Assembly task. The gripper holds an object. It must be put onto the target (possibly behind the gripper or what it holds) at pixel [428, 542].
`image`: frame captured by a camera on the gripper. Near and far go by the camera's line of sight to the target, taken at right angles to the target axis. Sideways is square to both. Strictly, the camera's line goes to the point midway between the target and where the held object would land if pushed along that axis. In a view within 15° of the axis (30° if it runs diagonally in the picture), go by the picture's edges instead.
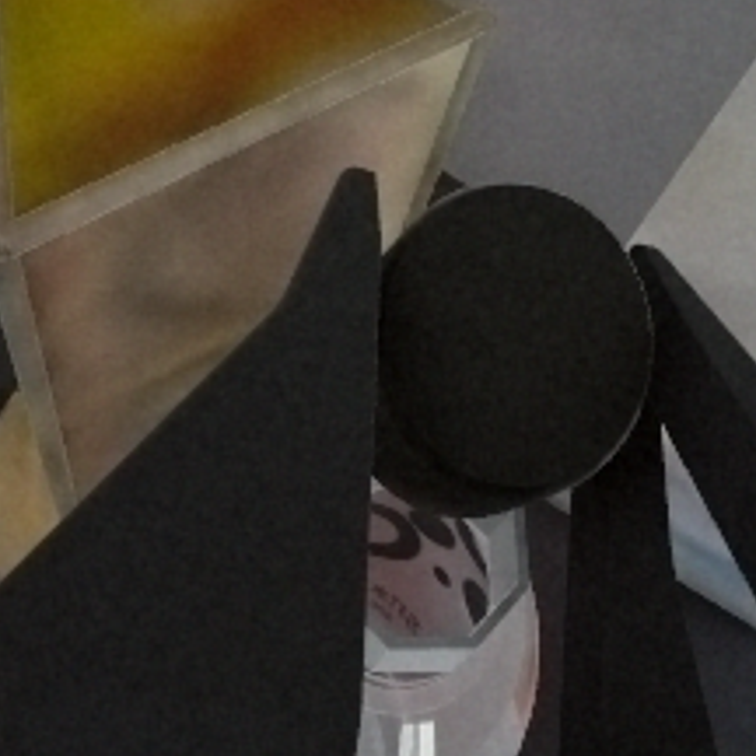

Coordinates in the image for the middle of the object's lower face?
(468,365)

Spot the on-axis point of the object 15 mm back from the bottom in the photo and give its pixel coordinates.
(516,335)

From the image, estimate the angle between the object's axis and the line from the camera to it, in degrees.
22°

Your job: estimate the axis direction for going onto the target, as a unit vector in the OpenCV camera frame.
[-0.23, 0.54, 0.81]

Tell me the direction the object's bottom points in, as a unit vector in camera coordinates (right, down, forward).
[-0.30, 0.31, 0.90]

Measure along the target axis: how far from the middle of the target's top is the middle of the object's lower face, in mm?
27 mm

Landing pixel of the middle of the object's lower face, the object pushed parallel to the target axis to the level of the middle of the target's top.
(419,455)

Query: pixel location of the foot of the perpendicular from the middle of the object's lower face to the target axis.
(482,464)

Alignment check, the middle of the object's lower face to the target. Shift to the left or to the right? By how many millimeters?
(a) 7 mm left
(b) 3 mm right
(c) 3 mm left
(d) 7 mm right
d

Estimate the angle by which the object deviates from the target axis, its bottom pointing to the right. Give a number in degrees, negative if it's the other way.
-11

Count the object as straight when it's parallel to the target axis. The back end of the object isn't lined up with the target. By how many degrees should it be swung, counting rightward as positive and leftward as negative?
-11°

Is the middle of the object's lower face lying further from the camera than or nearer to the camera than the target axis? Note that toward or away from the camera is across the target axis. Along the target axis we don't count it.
further

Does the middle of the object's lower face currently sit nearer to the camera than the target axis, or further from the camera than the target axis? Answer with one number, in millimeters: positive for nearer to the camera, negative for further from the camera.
-9

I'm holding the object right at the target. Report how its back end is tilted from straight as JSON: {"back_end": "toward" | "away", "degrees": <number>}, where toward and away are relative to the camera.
{"back_end": "toward", "degrees": 10}

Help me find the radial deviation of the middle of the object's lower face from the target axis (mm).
11 mm
